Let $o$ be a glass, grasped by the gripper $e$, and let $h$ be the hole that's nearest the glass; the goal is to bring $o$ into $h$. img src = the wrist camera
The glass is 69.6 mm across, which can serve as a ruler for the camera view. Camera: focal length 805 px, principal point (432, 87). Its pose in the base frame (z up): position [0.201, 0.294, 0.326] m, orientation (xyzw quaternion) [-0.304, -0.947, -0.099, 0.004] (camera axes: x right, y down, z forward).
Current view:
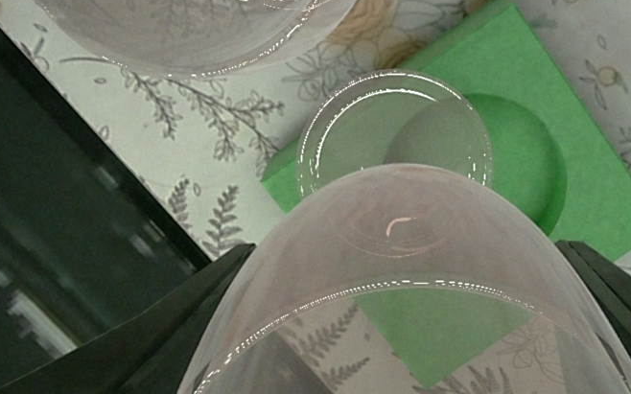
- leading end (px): (395, 167)
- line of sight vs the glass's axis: 9.6 deg
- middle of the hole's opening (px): (473, 186)

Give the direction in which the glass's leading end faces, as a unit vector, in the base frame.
[0.06, 0.10, -0.99]

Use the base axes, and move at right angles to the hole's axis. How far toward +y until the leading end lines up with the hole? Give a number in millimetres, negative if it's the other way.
27
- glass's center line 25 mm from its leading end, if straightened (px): (396, 188)
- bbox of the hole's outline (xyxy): [379, 94, 567, 274]
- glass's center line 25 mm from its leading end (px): (395, 180)

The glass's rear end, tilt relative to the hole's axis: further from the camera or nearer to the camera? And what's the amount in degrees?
6.7 deg nearer

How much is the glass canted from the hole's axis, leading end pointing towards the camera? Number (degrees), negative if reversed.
-6.7

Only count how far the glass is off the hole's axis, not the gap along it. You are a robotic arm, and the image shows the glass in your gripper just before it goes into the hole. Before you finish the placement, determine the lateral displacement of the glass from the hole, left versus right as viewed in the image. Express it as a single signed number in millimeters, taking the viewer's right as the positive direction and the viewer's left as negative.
-26 mm

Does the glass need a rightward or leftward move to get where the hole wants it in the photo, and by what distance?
Rightward, 26 mm

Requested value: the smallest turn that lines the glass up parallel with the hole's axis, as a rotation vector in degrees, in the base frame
[-6, 3, 0]

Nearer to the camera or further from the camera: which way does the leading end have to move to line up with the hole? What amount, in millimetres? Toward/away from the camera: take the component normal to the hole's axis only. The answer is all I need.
18 mm further

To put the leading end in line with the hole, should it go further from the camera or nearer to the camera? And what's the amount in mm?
18 mm further

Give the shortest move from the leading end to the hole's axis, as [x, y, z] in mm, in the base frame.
[-17.5, 26.6, 0.0]
